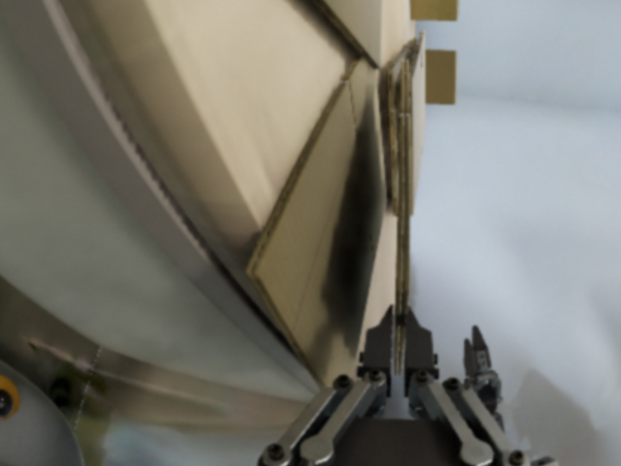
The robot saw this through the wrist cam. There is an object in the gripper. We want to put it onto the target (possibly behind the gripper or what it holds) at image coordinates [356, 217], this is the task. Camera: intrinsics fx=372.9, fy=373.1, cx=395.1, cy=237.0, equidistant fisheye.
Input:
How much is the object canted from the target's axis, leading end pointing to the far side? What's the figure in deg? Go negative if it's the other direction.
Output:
-6

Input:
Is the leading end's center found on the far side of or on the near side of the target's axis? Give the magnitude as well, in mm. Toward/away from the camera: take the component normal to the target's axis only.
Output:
Unclear from this view: probably between 21.0 mm to the near side and 2.0 mm to the far side. A closer look or another angle would help.

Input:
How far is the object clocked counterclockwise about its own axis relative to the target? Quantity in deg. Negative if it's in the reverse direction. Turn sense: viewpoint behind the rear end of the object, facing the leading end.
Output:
7

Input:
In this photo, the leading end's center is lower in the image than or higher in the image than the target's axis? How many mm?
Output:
0.6 mm lower
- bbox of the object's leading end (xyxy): [393, 59, 400, 375]
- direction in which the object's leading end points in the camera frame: [-1.00, -0.02, 0.01]
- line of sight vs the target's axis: 77°
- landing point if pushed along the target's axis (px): (356, 218)
